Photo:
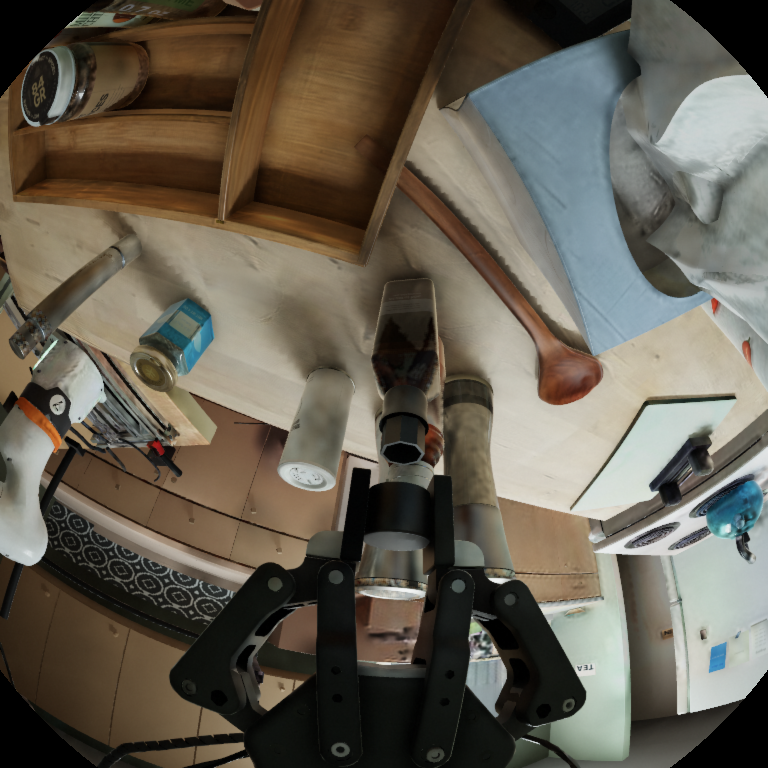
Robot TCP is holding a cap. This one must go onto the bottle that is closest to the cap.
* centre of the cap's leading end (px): [399, 495]
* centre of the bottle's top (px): [402, 453]
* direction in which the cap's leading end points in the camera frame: [0.09, -0.72, 0.69]
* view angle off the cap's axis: 65°
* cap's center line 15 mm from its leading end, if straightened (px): [396, 529]
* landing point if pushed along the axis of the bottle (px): [403, 439]

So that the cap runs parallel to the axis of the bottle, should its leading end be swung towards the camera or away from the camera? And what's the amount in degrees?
1° away

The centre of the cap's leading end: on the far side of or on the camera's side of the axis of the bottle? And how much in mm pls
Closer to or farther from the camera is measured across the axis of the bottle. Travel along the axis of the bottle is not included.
12 mm to the camera's side

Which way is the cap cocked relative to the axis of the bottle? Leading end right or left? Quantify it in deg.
0°
